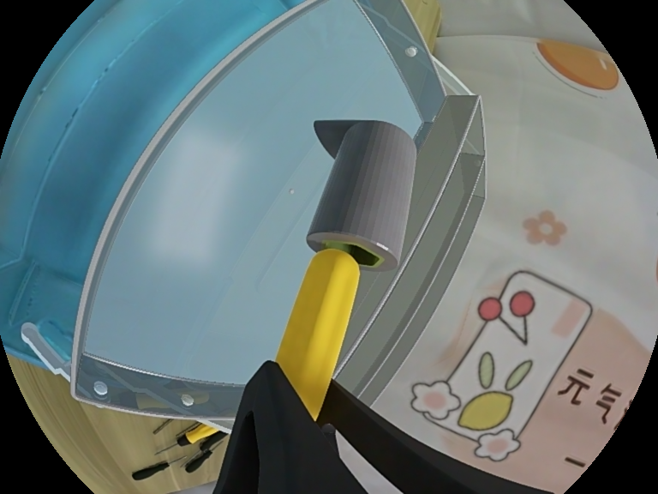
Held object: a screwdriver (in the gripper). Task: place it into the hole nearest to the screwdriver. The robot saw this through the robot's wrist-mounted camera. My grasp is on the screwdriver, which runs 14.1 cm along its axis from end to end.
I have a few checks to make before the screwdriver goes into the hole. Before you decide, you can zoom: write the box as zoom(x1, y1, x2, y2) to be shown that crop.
zoom(230, 210, 470, 450)
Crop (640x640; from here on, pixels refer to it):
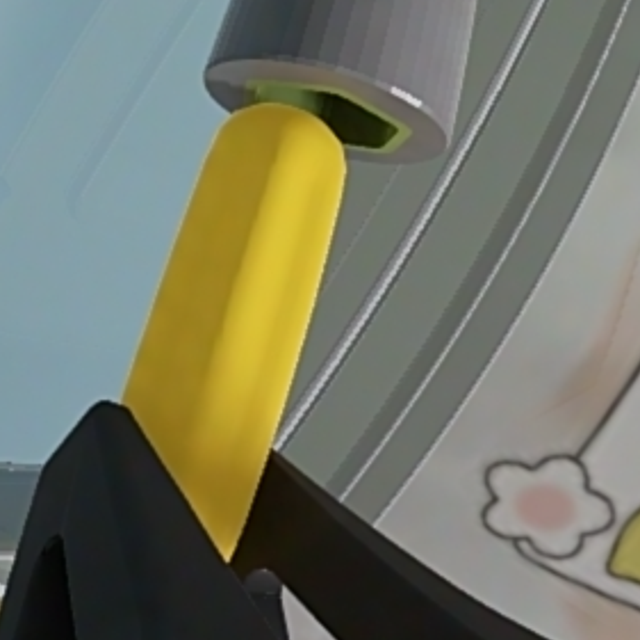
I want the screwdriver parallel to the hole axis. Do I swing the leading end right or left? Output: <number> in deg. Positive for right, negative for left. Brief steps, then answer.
Leading end at [290, 121]
30 mm back along its center line: [218, 349]
If it were straight, that would be at [219, 349]
The difference has a component of 0.7 px right
At about 8.61 px/mm, that's 0.7 / 8.61 = 0.1 mm
Its tail end leans asin(0.1 / 30) = 0° that way
Answer: 0
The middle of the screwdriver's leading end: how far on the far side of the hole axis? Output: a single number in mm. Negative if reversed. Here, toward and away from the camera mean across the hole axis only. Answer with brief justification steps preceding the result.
Leading end at [290, 121], hole at [323, 119]
Gap along the axis ≈ 0.8 mm
Pushed straight in, it lands at [291, 115]
Its miss has a component of 5.3 px away from the camera
Scale that way ≈ 2.43 px/mm
Offset = 5.3 / 2.43 = 2.2 mm
Answer: 2.2
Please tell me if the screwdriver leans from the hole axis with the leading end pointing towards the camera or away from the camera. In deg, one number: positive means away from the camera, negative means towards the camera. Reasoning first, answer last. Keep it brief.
If it were straight, the screwdriver would be seen about 73° from end-on
It's seen about 63° from end-on
Its tail end leans 73 - 63 = 10° towards the camera, so its leading end points away from the camera
Answer: 10
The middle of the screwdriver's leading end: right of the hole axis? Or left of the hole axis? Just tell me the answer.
left
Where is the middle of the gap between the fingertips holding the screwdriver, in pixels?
[160, 455]
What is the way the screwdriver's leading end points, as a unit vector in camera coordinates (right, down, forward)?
[0.28, -0.84, 0.47]
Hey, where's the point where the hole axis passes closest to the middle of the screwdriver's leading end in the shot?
[321, 125]
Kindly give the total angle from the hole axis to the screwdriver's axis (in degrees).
9°
